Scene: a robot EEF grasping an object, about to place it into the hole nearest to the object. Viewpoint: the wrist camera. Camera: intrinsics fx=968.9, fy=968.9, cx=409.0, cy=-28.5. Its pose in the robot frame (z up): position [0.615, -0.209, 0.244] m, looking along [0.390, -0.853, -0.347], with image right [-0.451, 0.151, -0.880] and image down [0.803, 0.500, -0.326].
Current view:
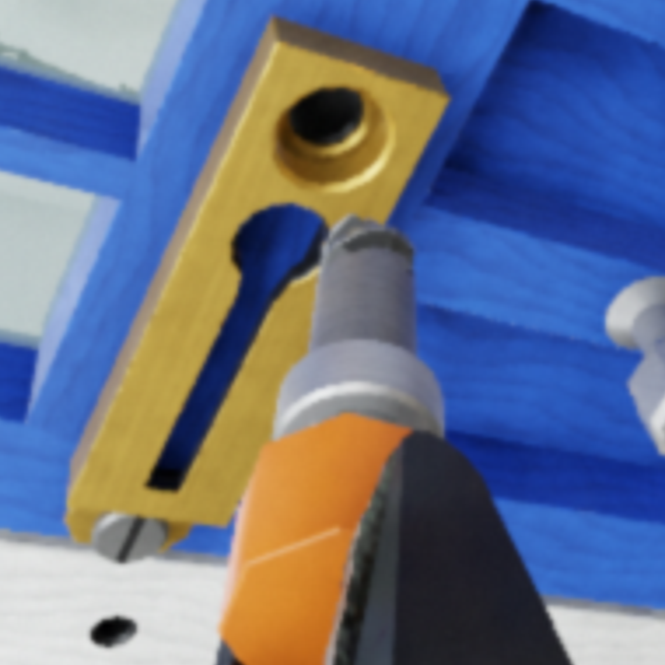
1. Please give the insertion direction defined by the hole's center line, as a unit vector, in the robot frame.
[0.14, -0.99, 0.00]
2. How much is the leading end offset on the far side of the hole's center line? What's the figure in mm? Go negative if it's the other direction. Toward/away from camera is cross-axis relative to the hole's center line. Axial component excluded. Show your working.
Leading end at (369, 224), hole at (333, 139)
Gap along the axis ≈ 25.1 mm
Pushed straight in, it lands at (340, 126)
Its miss has a component of 9.9 px towards the camera
Scale that way ≈ 5.39 px/mm
Offset = 9.9 / 5.39 = 1.8 mm
=> -1.8
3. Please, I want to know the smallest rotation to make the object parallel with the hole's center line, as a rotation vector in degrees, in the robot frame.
[-12, -2, 3]
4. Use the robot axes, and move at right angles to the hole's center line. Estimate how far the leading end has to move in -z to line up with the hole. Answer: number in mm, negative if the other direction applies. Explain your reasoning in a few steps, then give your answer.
Move right ≈ -1.6 mm, along [-0.60, -0.09, -0.79]
Move away from the camera ≈ 1.8 mm, along [0.79, 0.12, -0.61]
z: -1.6 × -0.79 + 1.8 × -0.61 = 0.2 mm
=> -0.2
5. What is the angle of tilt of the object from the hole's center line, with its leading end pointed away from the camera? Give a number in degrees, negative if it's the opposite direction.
5
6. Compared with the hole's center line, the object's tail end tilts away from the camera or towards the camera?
Towards
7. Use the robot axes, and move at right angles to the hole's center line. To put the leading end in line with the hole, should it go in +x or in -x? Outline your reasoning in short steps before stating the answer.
Move right ≈ -1.6 mm, along [-0.60, -0.09, -0.79]
Move away from the camera ≈ 1.8 mm, along [0.79, 0.12, -0.61]
x: -1.6 × -0.6 + 1.8 × 0.79 = 2.4 mm
=> +x
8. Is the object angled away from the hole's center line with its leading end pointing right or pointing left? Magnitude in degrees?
11 degrees right
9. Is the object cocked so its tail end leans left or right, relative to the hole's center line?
Left
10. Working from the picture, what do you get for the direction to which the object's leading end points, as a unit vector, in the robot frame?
[0.10, -0.97, -0.20]
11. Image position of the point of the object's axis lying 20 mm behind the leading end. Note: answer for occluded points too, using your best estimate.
(364, 327)
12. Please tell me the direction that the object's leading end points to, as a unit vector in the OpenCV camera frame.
[-0.01, -0.34, 0.94]
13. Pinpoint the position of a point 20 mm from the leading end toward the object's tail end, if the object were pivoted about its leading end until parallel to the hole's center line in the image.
(399, 330)
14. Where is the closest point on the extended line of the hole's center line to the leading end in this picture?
(360, 238)
